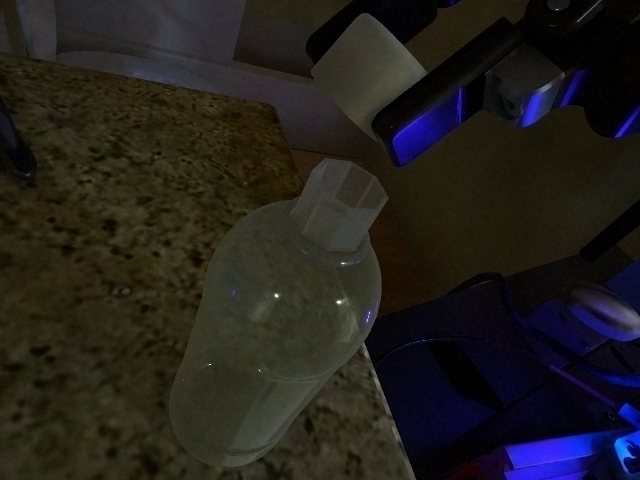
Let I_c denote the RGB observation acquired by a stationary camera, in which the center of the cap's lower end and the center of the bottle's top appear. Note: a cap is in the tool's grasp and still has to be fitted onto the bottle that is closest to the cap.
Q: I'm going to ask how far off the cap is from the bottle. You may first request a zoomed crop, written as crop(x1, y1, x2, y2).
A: crop(190, 0, 510, 320)
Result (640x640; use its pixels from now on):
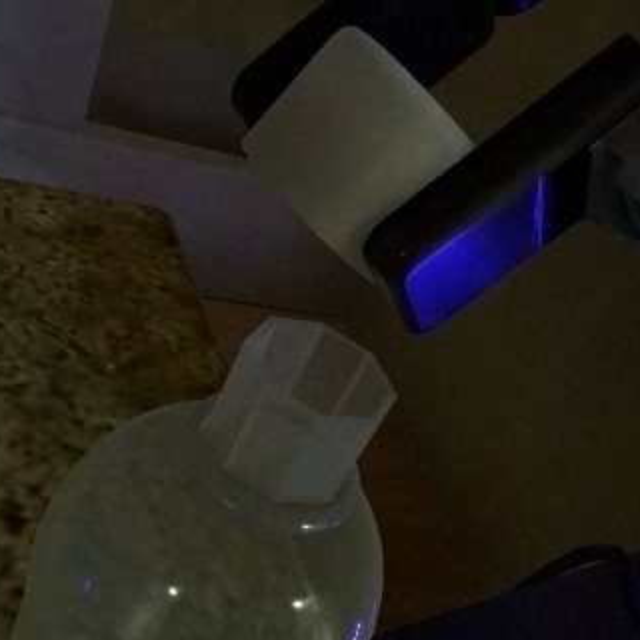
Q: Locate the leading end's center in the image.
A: (318, 217)
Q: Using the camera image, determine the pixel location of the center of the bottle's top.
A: (322, 369)
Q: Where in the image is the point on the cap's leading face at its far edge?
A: (320, 204)
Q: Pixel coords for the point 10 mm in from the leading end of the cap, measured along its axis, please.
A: (372, 158)
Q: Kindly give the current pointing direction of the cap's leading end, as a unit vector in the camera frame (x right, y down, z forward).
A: [-0.67, 0.64, 0.37]
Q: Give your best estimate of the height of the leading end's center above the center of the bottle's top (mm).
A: 14
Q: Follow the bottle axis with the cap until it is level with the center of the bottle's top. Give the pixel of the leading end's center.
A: (278, 302)
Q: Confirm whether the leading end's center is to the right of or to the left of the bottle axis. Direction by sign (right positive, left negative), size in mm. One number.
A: -10
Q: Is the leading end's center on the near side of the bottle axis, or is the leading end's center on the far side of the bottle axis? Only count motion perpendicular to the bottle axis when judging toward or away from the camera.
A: far side
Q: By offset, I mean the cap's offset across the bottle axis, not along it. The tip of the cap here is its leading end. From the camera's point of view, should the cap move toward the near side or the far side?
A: Toward the near side.
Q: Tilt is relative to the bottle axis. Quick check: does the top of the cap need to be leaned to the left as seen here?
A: Yes.
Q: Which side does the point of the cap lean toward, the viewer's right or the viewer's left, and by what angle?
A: The viewer's left, 17°
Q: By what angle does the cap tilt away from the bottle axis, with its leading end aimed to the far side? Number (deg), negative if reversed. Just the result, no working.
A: -18
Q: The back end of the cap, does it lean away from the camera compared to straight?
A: Yes
